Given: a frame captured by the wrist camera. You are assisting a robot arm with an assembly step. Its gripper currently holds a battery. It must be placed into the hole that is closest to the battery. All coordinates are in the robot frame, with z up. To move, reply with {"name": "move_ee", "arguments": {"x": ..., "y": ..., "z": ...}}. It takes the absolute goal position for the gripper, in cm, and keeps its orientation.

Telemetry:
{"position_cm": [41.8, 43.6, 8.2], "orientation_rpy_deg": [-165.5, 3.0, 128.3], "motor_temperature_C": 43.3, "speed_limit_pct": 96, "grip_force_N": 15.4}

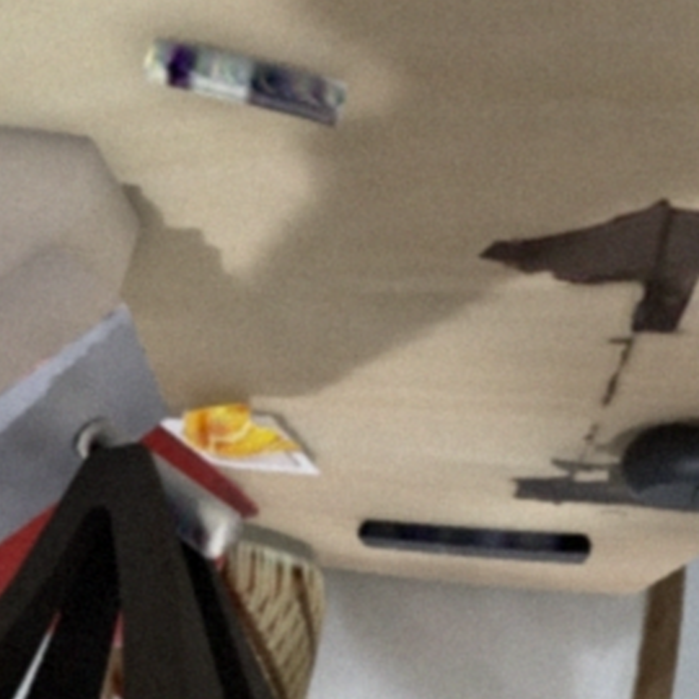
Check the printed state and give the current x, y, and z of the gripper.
[41.8, 43.6, 8.2]
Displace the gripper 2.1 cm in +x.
{"name": "move_ee", "arguments": {"x": 43.9, "y": 43.6, "z": 8.2}}
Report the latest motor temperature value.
43.3 C
